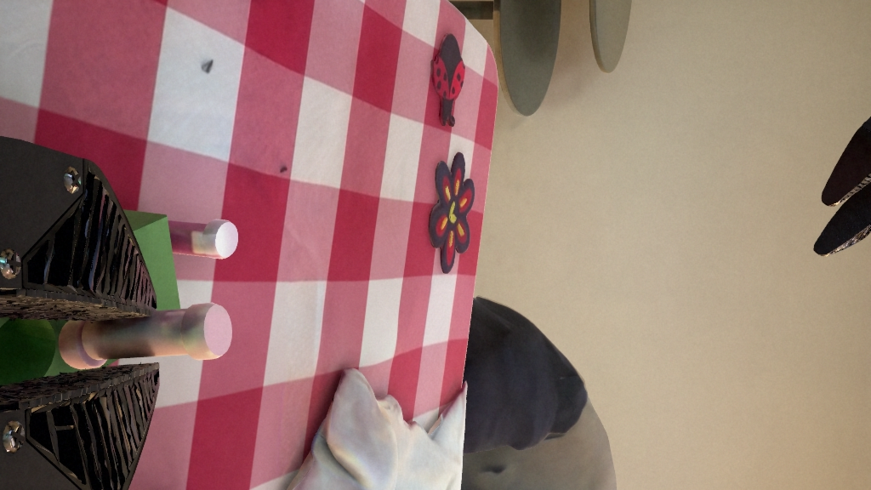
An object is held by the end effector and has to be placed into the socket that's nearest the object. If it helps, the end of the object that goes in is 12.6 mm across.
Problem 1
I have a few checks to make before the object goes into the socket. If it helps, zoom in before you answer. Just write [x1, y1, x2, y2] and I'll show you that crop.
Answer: [0, 140, 350, 490]
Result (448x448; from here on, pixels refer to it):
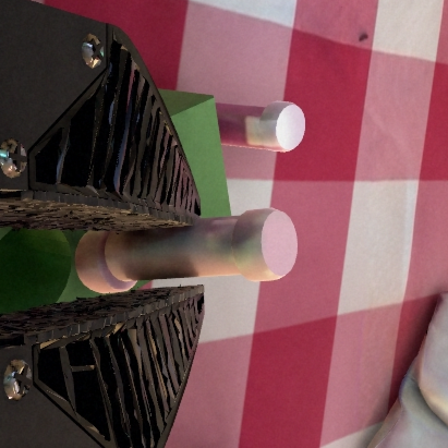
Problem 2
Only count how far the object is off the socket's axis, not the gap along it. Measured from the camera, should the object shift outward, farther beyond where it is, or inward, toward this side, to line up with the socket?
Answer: Inward
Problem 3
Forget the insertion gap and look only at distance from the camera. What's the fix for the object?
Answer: Move it toward the camera.
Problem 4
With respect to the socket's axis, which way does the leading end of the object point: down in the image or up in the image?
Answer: Down
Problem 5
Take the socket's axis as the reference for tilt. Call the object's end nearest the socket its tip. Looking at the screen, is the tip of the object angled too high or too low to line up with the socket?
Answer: Too low
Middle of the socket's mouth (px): x=30, y=270
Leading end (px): x=97, y=259
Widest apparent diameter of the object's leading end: 68 px
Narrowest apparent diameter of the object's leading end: 49 px
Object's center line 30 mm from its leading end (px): x=234, y=248
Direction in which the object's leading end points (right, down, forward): [-0.95, 0.10, 0.31]
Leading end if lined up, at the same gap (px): x=46, y=273
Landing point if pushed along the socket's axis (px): x=81, y=256
